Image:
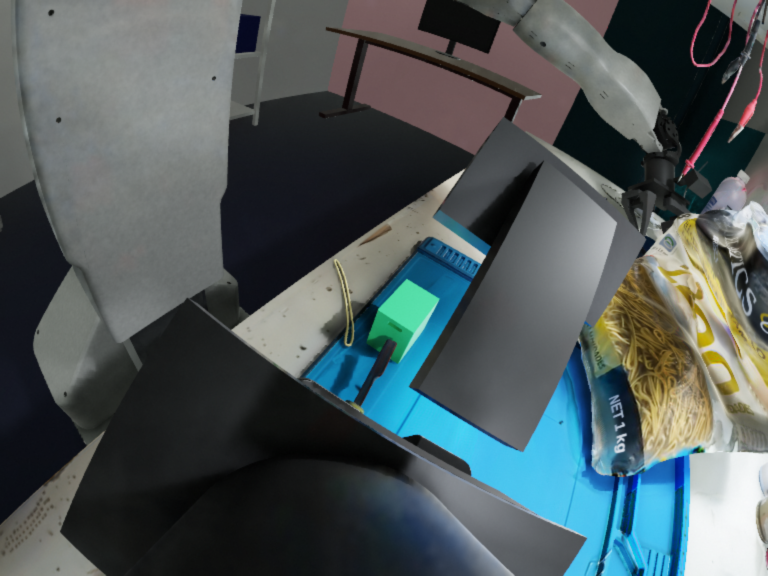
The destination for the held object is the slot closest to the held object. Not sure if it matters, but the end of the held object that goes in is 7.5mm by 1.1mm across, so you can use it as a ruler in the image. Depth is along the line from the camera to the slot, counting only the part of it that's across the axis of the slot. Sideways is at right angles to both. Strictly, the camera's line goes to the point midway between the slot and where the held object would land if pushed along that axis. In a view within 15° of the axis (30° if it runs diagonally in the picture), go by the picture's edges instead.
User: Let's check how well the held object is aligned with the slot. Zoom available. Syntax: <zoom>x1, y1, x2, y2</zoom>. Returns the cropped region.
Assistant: <zoom>340, 290, 440, 390</zoom>
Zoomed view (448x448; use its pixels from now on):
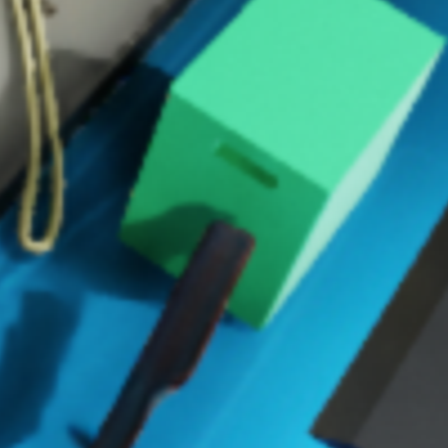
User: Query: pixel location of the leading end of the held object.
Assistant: (237, 226)
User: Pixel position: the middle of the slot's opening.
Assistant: (245, 164)
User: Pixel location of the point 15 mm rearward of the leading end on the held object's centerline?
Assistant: (184, 319)
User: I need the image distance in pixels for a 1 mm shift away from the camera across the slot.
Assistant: 5.3
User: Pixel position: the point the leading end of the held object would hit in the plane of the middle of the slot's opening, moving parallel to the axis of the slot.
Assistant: (254, 205)
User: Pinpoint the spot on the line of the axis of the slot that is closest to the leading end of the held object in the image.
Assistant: (227, 185)
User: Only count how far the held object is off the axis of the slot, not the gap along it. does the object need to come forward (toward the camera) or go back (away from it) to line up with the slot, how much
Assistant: forward, 4.9 mm
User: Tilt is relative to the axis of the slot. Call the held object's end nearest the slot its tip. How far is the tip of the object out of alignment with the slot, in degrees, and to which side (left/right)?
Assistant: 7.9 degrees, left
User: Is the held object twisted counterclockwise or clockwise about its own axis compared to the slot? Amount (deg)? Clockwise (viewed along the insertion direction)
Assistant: 10.7 degrees clockwise
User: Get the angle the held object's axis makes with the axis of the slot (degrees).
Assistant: 9.8
